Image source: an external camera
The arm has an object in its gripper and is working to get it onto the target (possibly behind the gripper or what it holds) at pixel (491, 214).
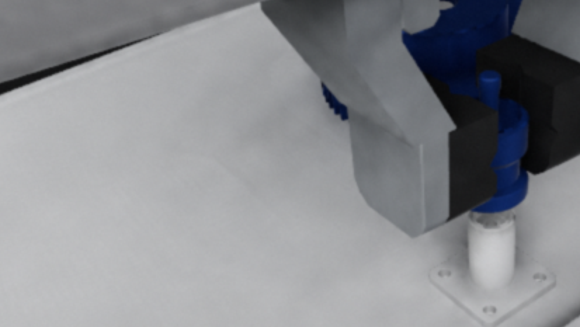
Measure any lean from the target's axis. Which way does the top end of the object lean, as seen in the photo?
Right
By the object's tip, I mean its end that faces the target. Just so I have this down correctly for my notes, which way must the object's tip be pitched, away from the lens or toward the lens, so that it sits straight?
Away
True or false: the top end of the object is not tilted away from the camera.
False
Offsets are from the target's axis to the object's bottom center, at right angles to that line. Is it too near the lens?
Yes
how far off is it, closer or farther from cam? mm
closer, 2 mm
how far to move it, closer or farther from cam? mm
farther, 2 mm
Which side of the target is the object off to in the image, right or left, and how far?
Left, 1 mm
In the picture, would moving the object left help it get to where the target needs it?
No
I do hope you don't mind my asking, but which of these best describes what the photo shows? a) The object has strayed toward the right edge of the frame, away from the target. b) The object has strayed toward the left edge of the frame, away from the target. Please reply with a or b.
b
